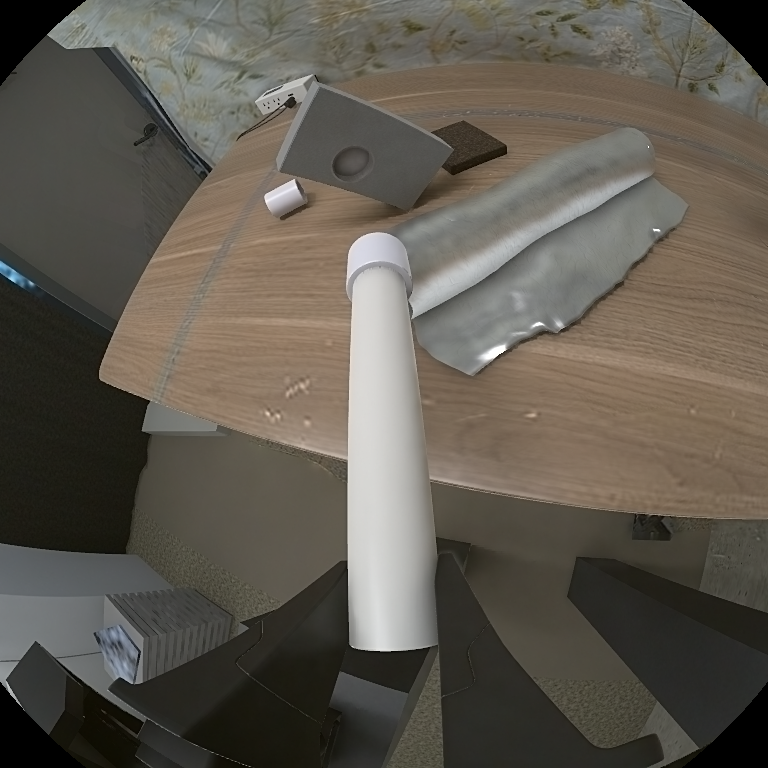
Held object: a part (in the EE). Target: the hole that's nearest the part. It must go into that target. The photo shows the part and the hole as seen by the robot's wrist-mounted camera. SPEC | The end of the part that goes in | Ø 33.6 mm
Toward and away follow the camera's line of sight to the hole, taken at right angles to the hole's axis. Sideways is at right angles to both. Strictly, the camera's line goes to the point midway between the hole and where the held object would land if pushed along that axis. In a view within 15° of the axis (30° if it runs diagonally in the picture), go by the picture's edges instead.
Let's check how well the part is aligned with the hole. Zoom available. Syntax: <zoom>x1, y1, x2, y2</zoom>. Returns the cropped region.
<zoom>180, 90, 590, 500</zoom>
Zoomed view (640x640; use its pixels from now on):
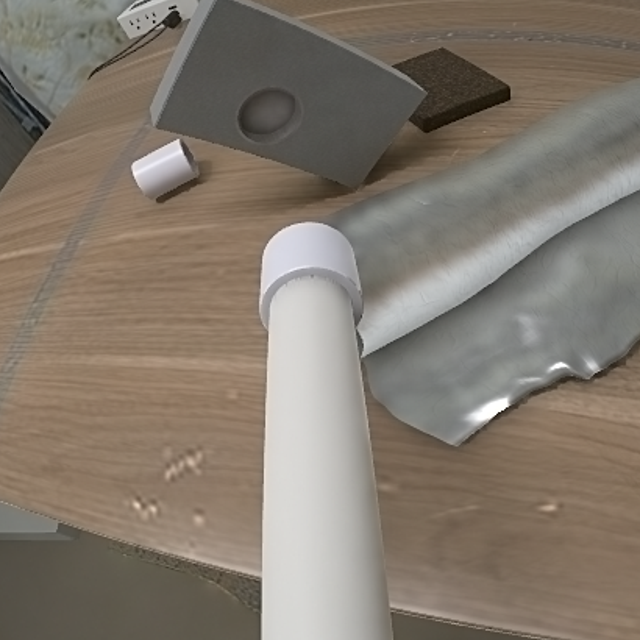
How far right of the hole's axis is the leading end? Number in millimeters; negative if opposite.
-15
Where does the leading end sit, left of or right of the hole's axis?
left
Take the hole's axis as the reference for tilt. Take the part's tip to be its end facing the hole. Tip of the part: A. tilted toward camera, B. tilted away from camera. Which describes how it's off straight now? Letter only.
B
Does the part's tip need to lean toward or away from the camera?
It needs to lean toward the camera.
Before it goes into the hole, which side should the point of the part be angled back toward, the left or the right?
It should be angled back toward the left.
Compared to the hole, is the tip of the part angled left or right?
Right.
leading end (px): [308, 261]
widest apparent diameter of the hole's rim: 65 px
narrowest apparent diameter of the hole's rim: 54 px
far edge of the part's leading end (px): [324, 295]
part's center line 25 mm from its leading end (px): [310, 300]
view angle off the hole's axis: 28 degrees
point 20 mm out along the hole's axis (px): [279, 131]
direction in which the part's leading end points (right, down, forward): [-0.04, -0.80, 0.60]
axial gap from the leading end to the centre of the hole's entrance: 120 mm
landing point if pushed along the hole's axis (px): [241, 124]
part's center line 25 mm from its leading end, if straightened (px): [330, 308]
